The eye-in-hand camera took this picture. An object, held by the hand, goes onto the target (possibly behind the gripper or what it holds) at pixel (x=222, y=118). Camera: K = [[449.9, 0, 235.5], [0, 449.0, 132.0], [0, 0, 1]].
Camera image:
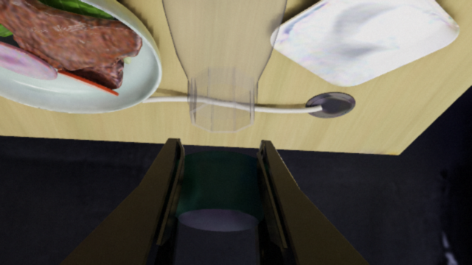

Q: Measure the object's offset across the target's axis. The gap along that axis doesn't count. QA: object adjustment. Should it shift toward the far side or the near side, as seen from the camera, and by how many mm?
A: Near side, 3.0 mm

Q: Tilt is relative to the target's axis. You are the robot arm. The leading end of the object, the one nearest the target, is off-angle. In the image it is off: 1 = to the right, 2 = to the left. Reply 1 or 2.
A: 1

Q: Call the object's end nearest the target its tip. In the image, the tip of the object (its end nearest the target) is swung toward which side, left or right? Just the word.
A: right
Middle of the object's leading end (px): [221, 169]
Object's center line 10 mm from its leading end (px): [219, 196]
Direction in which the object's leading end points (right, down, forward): [0.04, -0.89, 0.45]
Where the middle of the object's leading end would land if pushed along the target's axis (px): [222, 122]
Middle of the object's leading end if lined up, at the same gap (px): [221, 166]
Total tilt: 2 deg
